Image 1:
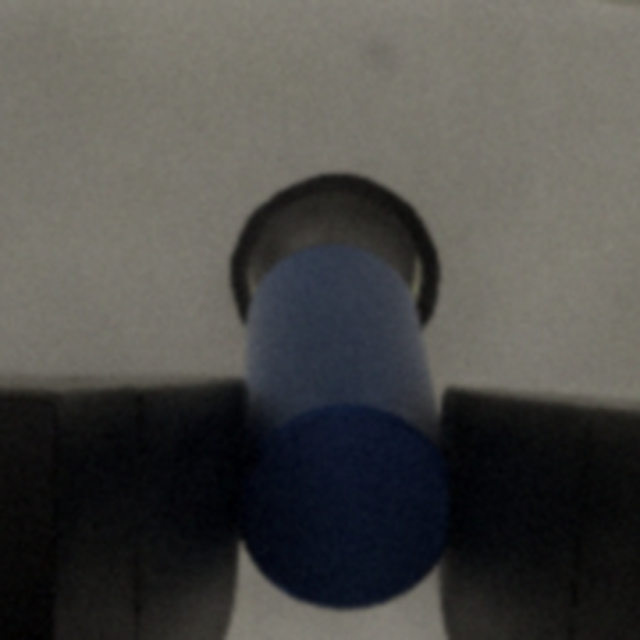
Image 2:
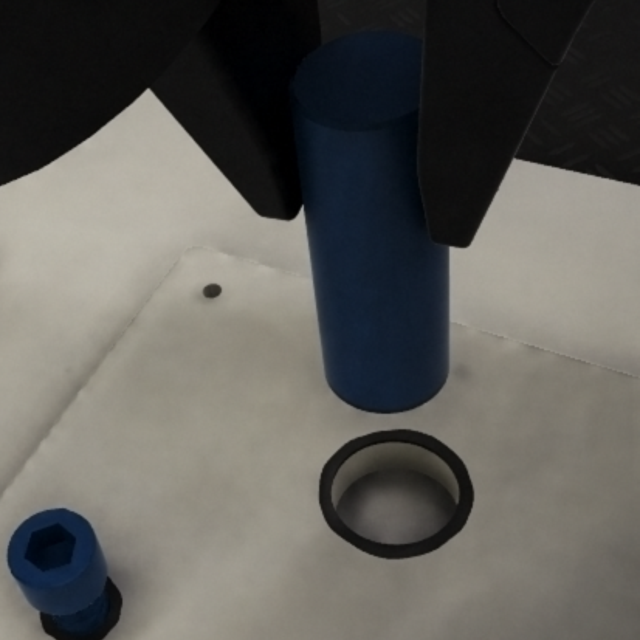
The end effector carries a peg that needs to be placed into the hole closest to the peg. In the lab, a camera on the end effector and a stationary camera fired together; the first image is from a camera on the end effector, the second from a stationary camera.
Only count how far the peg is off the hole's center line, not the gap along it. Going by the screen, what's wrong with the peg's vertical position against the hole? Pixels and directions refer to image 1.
It's high
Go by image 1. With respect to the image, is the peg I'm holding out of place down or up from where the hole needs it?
up
